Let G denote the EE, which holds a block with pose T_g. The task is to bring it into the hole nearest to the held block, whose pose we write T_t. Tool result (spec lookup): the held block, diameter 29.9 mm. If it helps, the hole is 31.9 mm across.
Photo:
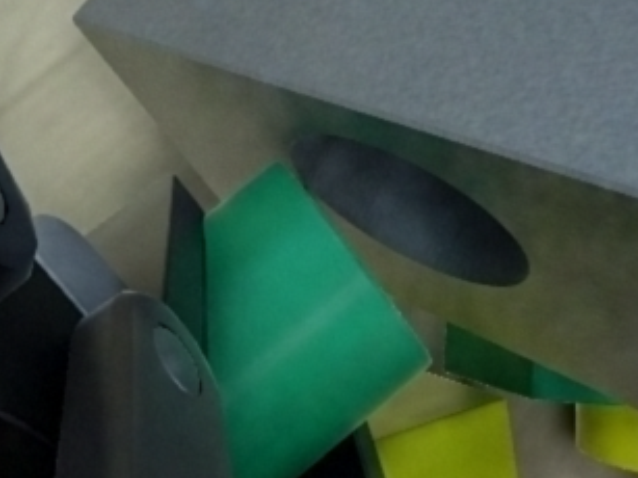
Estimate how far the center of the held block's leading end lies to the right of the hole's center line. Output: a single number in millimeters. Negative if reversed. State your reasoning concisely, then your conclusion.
Leading end at [352, 255], hole at [401, 213]
Gap along the axis ≈ 7.0 mm
Pushed straight in, it lands at [378, 208]
Its miss has a component of 22.8 px left
Scale that way ≈ 8.24 px/mm
Offset = 22.8 / 8.24 = 2.8 mm
Answer: -2.8
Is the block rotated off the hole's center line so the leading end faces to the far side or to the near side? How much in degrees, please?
Near side, 13°
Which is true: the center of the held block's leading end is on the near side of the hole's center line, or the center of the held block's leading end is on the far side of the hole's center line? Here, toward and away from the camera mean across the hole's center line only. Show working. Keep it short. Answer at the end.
Leading end at [352, 255], hole at [401, 213]
Gap along the axis ≈ 7.0 mm
Pushed straight in, it lands at [378, 208]
Its miss has a component of 7.1 px to the far side
Scale that way ≈ 2.56 px/mm
Offset = 7.1 / 2.56 = 2.8 mm
Answer: Far side
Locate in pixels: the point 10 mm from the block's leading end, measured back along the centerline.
[288, 307]
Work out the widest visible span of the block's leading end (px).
255 px
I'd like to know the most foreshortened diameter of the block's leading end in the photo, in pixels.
7 px
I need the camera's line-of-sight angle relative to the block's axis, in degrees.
89°
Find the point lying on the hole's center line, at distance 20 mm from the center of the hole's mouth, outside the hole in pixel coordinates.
[322, 364]
